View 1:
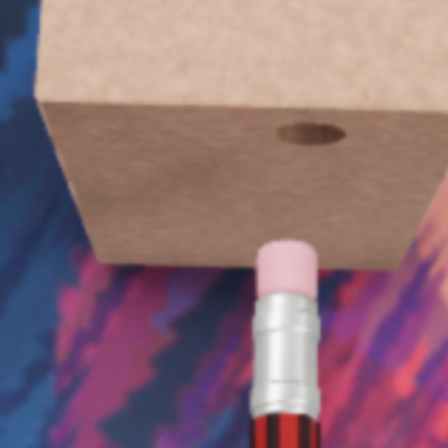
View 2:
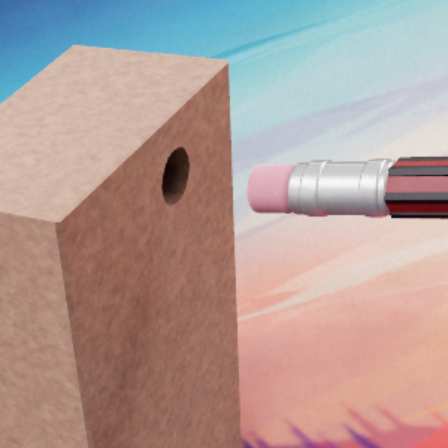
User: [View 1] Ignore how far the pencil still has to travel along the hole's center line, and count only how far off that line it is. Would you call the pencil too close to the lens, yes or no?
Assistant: Yes

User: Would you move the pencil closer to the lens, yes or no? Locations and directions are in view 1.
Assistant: No

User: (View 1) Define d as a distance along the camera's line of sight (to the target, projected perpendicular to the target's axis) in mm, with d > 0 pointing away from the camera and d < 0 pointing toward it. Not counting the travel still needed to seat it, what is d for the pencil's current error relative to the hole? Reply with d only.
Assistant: -1.8

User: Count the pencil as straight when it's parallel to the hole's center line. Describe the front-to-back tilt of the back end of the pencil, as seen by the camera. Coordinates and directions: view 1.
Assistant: Leaning toward the camera

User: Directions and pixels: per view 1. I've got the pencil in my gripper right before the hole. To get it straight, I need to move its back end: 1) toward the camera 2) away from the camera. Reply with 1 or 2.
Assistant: 2

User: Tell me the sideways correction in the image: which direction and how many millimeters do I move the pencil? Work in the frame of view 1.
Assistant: Right, 2.6 mm
